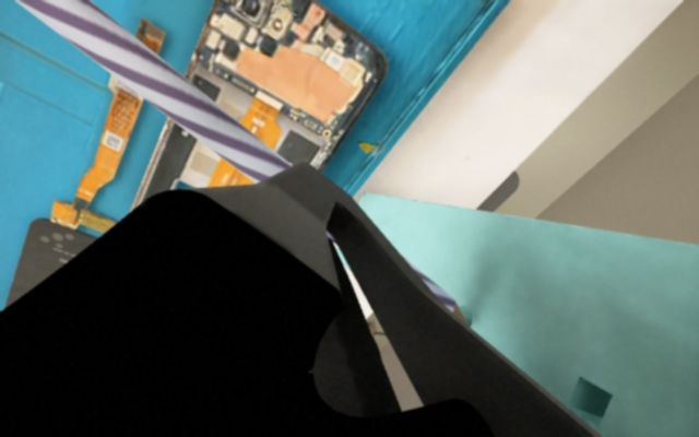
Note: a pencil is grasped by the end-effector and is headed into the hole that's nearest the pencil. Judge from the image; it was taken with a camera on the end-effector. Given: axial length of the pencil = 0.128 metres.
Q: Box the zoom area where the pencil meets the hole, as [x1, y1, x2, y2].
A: [420, 290, 530, 400]
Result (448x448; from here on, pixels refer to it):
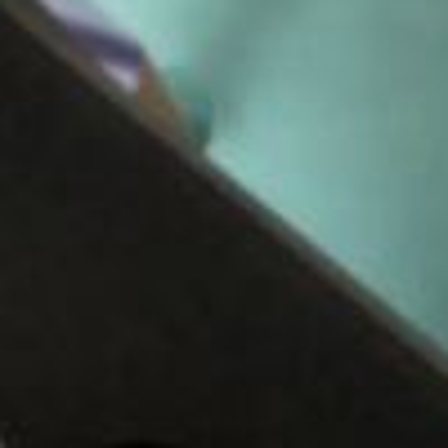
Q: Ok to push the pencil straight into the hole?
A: No. Swing the pencil's back end 12° down in the image, pivoting on its leading end. Shift the pencil 0.6 mm up in the image and 4.4 mm farther from the camera. Then slide it straight in.
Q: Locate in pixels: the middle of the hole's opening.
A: (162, 126)
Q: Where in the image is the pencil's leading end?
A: (174, 141)
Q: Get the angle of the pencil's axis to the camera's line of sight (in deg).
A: 45°
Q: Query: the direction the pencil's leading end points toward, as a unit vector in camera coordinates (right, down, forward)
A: [0.72, 0.59, 0.37]
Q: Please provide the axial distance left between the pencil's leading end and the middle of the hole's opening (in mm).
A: 2.9 mm
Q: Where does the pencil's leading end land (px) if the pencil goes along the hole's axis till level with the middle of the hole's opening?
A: (205, 154)
